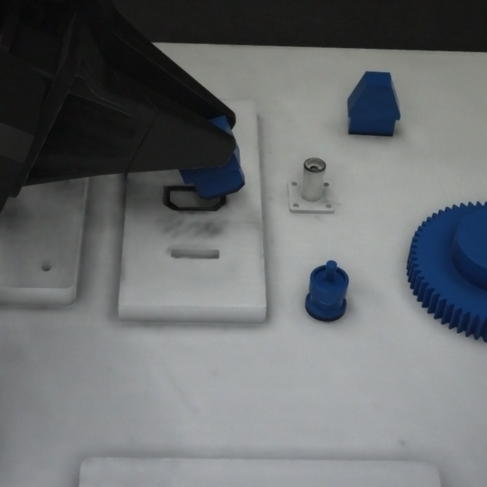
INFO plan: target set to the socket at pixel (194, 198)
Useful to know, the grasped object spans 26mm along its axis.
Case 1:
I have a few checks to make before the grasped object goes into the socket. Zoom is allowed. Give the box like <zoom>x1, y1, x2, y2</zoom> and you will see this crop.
<zoom>110, 110, 300, 300</zoom>
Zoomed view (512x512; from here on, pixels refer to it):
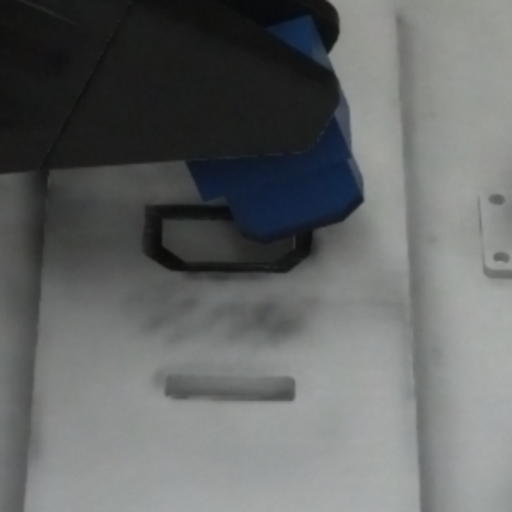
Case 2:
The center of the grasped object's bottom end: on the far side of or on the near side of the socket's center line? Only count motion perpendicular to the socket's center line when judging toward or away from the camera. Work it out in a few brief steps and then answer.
Bottom at [303, 214], socket at [228, 240]
Gap along the axis ≈ 7.9 mm
Pushed straight in, it lands at [300, 257]
Its miss has a component of 13.8 px to the near side
Scale that way ≈ 4.89 px/mm
Offset = 13.8 / 4.89 = 2.8 mm
So: Near side
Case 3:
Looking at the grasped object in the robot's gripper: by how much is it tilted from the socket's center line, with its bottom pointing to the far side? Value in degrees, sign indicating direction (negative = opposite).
-5
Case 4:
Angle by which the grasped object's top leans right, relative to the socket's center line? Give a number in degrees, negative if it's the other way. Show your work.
Bottom at [303, 214]
10 mm back along its center line: [278, 157]
If it were straight, that would be at [306, 158]
The difference has a component of 27.6 px left
At about 7.48 px/mm, that's 27.6 / 7.48 = 3.7 mm
Its top leans asin(3.7 / 10) = 22° that way, so its bottom points right
So: -22
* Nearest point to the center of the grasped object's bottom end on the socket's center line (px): [229, 197]
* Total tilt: 22°
